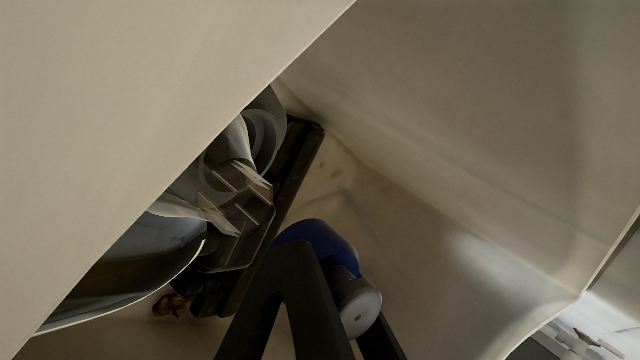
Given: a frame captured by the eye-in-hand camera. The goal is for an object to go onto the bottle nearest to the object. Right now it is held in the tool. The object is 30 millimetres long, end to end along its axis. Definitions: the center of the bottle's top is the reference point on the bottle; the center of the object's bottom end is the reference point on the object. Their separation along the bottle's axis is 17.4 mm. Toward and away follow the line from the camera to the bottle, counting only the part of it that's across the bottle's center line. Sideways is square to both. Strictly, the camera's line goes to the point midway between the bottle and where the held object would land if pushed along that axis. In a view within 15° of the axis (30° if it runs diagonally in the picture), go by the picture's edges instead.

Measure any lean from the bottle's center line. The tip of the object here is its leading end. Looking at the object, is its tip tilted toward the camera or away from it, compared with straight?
away
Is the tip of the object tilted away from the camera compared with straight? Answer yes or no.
yes
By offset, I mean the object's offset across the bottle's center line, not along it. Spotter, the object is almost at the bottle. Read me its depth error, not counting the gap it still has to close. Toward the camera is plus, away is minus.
-13 mm
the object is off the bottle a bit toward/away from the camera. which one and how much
away, 13 mm
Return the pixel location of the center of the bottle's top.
(248, 209)
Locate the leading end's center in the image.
(300, 254)
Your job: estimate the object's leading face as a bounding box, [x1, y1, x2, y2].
[262, 218, 334, 289]
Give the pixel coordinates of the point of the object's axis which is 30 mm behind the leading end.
(357, 317)
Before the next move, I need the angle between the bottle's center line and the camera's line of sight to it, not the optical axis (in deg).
54°
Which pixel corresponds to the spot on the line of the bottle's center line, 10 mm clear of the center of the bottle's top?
(268, 227)
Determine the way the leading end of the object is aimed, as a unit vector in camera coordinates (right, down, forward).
[-0.54, -0.44, 0.72]
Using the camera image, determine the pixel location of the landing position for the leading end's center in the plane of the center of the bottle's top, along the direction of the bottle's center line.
(265, 224)
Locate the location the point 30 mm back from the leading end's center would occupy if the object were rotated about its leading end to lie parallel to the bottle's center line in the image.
(371, 318)
